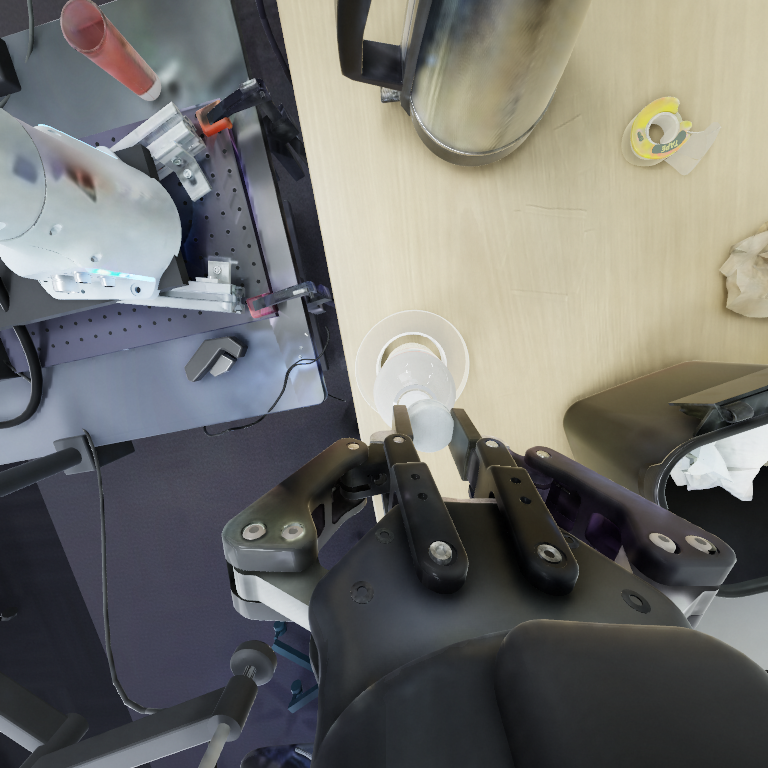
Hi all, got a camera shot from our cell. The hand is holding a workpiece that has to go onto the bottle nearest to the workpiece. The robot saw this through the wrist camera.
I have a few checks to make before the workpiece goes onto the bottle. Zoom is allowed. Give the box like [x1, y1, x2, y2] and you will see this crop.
[380, 390, 480, 490]
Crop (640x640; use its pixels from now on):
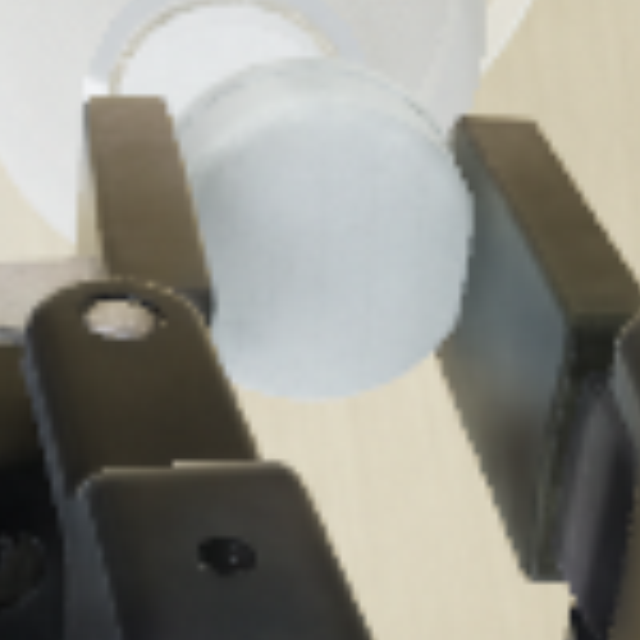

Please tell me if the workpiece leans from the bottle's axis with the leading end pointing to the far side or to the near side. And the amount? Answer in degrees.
5 deg to the near side

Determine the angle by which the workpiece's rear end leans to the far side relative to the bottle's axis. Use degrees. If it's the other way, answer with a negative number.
5

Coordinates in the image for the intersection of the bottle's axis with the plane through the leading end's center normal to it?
(235, 179)

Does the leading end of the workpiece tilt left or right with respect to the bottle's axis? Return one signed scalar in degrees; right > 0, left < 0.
-4

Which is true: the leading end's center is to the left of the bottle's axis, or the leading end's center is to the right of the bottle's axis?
right

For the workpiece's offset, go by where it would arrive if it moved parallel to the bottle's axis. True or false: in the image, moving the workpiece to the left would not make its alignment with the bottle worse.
True

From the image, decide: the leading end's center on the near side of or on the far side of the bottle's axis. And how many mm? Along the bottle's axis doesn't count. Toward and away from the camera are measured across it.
3.3 mm to the far side

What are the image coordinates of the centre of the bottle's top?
(231, 138)

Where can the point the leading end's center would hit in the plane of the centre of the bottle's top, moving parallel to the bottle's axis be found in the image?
(291, 163)

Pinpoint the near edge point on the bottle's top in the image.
(213, 25)

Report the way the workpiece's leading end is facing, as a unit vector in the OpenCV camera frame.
[-0.01, -0.27, 0.96]

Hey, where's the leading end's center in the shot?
(299, 206)
